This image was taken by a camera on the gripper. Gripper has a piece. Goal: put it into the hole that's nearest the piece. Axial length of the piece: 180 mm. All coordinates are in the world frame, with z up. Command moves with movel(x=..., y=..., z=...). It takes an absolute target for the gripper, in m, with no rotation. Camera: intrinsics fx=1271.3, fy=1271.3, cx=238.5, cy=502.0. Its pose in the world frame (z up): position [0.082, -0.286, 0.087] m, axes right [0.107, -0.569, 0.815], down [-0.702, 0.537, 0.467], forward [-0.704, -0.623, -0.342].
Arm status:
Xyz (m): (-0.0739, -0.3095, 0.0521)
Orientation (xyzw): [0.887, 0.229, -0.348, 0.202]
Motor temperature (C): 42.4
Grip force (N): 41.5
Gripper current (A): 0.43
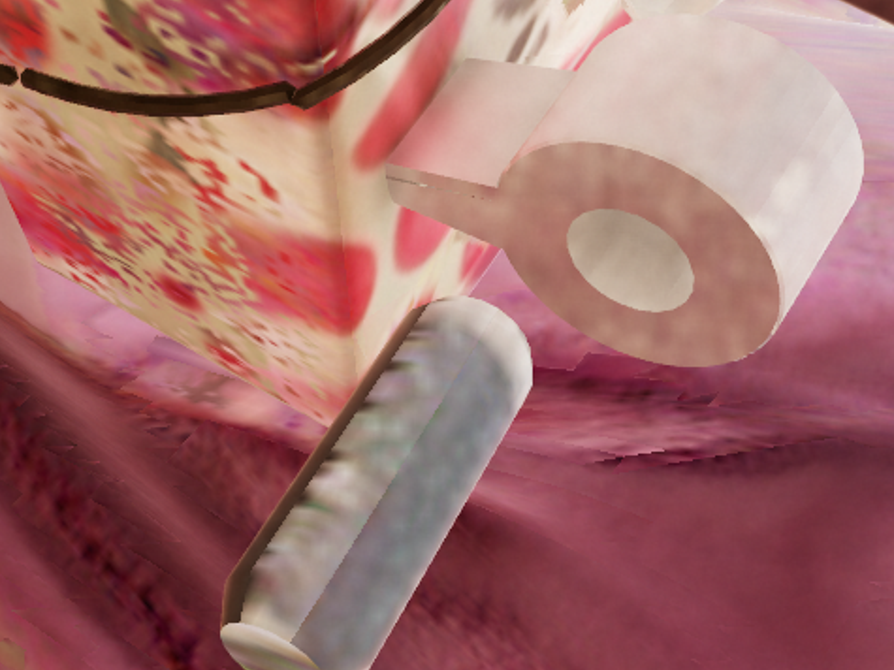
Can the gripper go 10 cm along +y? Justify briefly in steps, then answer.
Now at (-0.0739, -0.3095, 0.0521)
Move by (0.0000, 0.1000, 0.0000)
x: -0.0739 + 0.0000 = -0.0739
y: -0.3095 + 0.1000 = -0.2095
z: 0.0521 + 0.0000 = 0.0521
Final answer: movel(x=-0.0739, y=-0.2095, z=0.0521)
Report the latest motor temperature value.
42.4 C
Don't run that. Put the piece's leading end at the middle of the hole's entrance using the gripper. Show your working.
Now at (-0.0739, -0.3095, 0.0521)
Move by (0.0003, -0.0362, 0.0100)
x: -0.0739 + 0.0003 = -0.0736
y: -0.3095 - 0.0362 = -0.3457
z: 0.0521 + 0.0100 = 0.0621
Final answer: movel(x=-0.0736, y=-0.3457, z=0.0621)
